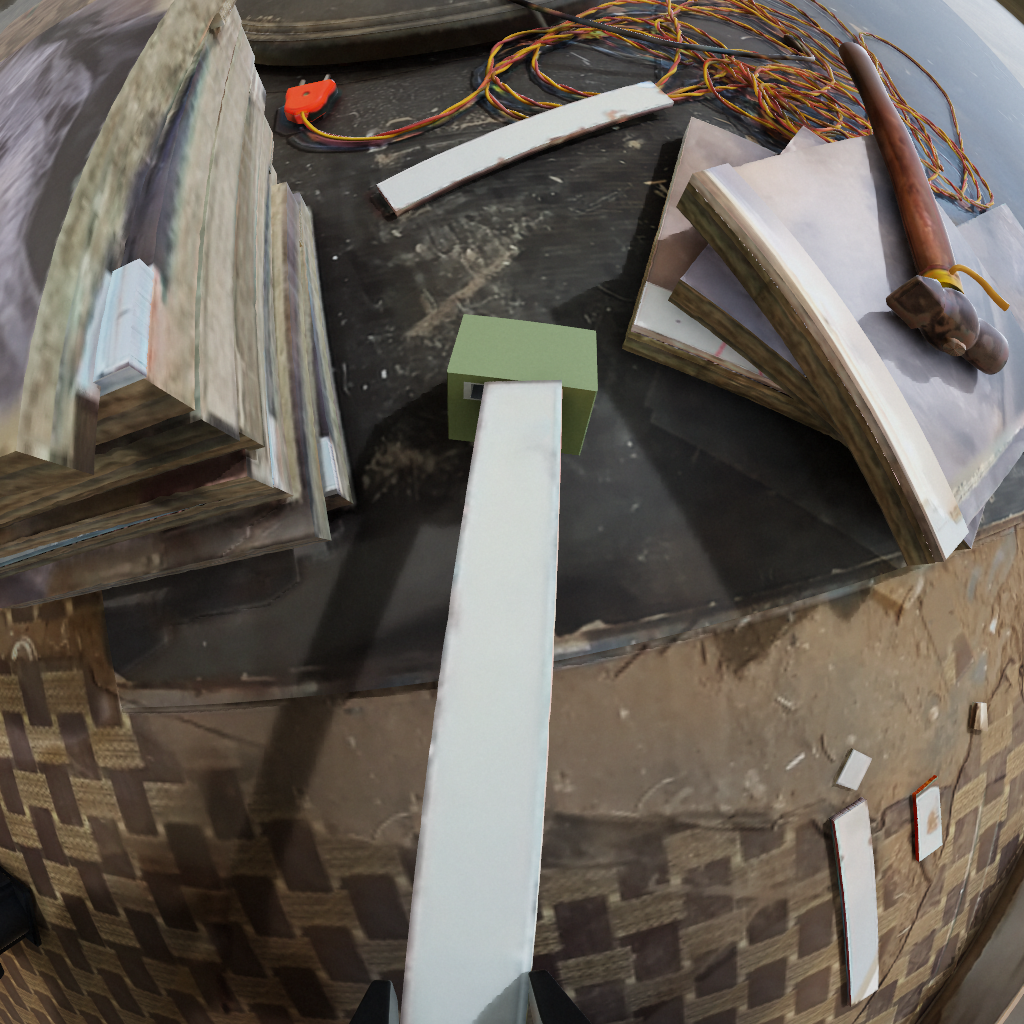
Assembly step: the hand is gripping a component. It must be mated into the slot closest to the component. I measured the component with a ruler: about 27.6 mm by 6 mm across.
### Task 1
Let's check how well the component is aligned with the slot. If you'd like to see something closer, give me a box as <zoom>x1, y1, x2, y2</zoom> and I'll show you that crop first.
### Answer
<zoom>340, 340, 690, 690</zoom>
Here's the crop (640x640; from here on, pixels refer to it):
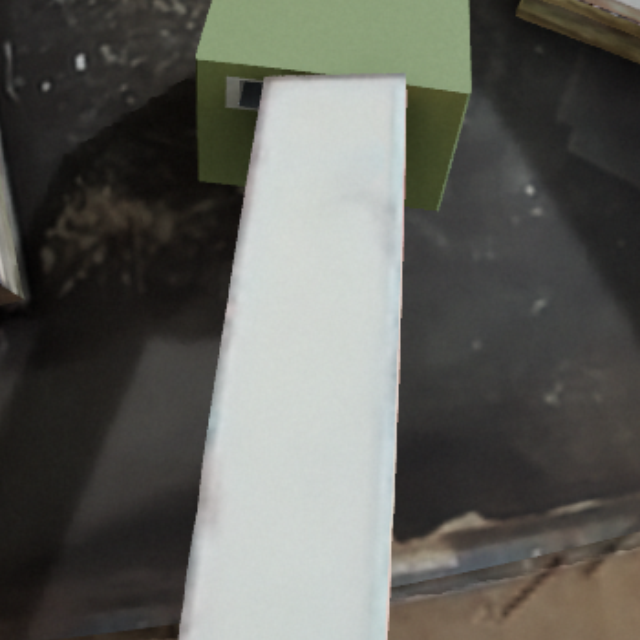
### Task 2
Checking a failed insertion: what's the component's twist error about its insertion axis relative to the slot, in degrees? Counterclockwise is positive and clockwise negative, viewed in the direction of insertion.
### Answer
11°
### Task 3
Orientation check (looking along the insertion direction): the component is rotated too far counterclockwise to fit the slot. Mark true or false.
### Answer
True
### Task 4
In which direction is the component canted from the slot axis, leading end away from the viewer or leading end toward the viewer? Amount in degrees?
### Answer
0°
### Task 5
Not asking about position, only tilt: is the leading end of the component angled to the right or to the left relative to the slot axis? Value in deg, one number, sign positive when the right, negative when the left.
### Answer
-1
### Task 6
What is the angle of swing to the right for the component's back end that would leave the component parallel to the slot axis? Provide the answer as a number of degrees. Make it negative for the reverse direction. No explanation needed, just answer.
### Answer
-1
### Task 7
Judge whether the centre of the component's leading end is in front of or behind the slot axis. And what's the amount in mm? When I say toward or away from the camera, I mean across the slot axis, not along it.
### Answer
In front, 6.0 mm
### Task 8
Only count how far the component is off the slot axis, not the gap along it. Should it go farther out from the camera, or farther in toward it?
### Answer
Farther out from the camera, 6.0 mm.
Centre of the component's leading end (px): (335,85)
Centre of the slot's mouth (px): (310,101)
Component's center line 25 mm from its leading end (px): (327,178)
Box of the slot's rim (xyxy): [238, 80, 383, 123]
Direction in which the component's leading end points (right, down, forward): [0.08, -0.82, 0.56]
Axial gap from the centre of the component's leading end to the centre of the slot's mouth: 0.6 mm
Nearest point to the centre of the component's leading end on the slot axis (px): (309,103)
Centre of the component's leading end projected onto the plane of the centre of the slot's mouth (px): (336,83)
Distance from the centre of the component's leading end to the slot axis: 7.5 mm
